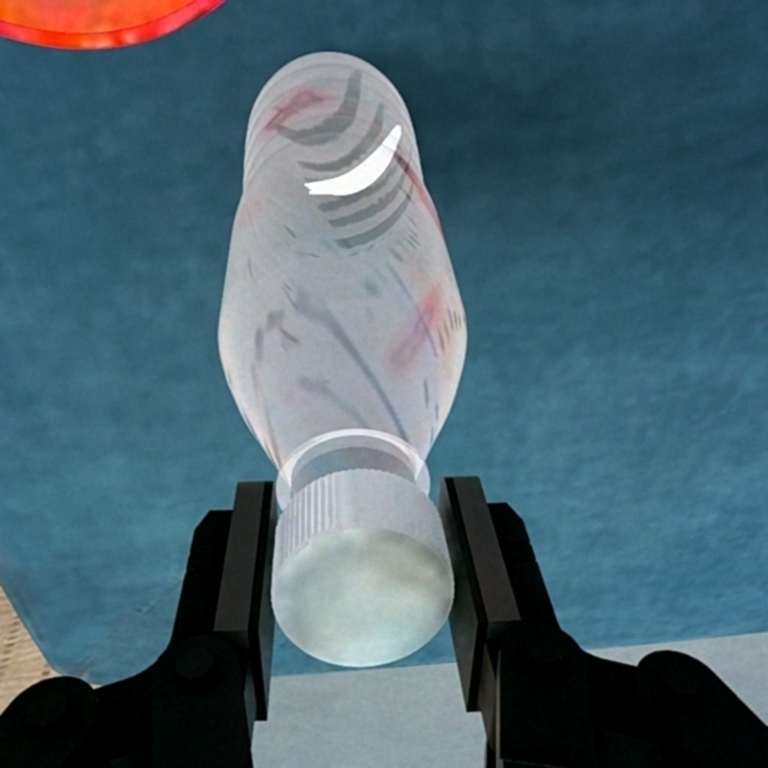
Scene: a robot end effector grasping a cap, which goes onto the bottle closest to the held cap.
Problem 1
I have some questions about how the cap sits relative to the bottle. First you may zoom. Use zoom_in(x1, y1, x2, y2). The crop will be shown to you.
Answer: zoom_in(220, 390, 530, 700)
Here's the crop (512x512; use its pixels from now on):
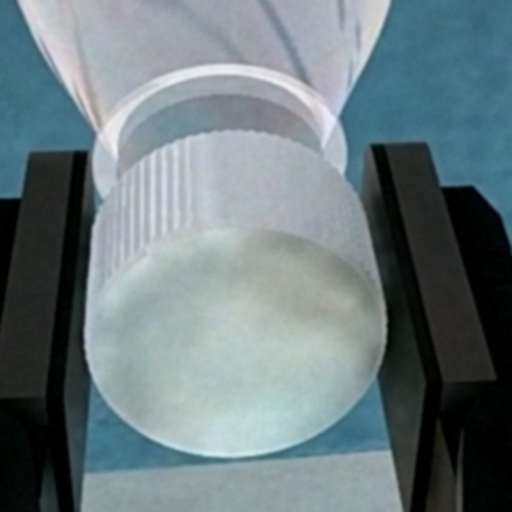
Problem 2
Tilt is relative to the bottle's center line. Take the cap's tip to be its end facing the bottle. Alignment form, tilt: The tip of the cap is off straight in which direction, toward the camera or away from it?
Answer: The tip is off straight by 14.3° away from the camera.
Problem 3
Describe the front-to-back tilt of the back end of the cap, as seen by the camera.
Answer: Leaning toward the camera
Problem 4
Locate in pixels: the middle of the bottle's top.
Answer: (220, 168)
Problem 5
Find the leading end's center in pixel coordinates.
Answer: (230, 247)
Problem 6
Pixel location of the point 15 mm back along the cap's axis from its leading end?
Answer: (236, 332)
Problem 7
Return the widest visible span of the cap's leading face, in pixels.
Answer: 278 px
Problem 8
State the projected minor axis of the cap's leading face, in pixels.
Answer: 225 px
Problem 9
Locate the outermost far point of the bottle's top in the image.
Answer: (226, 249)
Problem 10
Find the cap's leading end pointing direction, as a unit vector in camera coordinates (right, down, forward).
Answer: [-0.07, -0.43, 0.90]
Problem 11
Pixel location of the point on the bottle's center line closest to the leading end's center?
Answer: (226, 247)
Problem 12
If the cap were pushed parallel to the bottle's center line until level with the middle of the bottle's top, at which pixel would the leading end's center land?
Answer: (224, 167)
